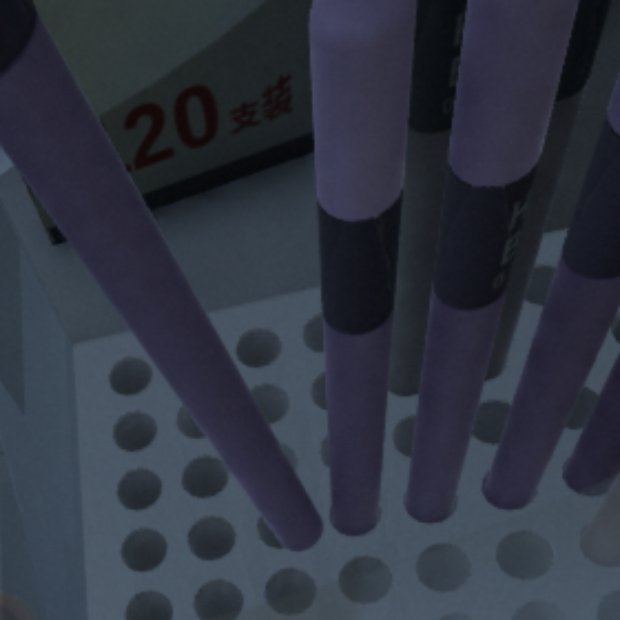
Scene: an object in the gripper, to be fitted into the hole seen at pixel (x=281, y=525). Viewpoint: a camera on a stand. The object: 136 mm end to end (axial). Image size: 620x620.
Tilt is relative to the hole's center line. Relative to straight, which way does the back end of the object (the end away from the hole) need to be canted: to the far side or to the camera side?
Camera side

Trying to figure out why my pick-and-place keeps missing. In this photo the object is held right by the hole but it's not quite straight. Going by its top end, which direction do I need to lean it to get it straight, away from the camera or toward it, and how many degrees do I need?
Toward the camera, 1.9°

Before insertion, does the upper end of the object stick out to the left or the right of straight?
left

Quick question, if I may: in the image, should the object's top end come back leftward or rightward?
It should come back 11.5° rightward.

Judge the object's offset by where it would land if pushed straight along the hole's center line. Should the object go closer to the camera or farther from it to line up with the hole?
Farther

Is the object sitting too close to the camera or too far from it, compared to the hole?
Too close

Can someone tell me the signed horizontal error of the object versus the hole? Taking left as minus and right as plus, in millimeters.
+4 mm

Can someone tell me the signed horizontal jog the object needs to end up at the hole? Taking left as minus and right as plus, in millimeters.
-4 mm
